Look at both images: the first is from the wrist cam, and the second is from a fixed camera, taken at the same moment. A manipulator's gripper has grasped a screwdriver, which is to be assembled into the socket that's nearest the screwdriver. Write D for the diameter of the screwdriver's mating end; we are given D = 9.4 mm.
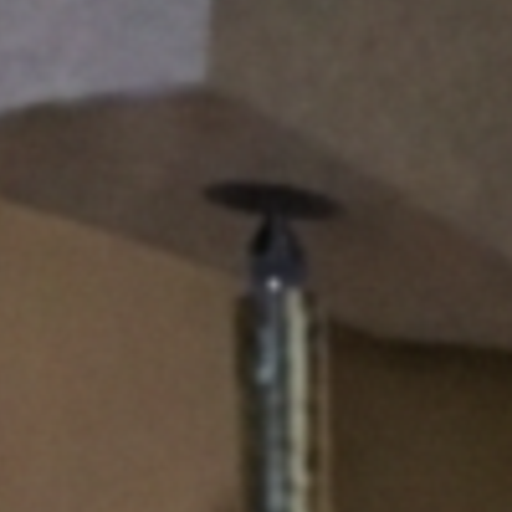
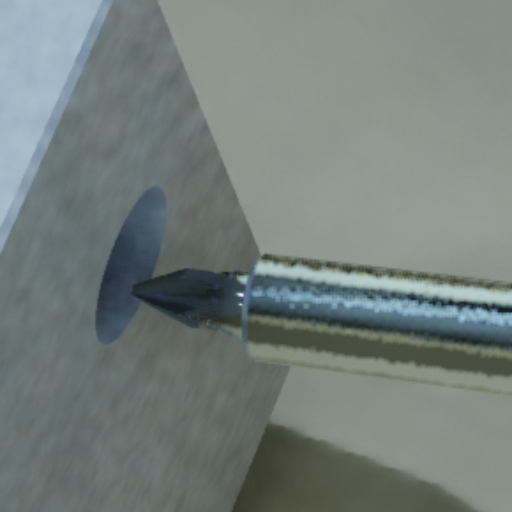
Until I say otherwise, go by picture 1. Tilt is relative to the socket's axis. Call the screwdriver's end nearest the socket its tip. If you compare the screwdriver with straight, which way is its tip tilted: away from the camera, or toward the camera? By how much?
Away from the camera, 10 degrees
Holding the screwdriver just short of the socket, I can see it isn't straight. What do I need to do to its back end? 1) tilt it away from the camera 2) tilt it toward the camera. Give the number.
1
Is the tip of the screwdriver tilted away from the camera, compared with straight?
Yes
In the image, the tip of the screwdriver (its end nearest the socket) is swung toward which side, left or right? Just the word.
left
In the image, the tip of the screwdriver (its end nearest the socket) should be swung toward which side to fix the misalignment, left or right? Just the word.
right
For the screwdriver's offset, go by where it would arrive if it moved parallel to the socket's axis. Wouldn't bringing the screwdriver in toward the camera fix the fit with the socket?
Yes
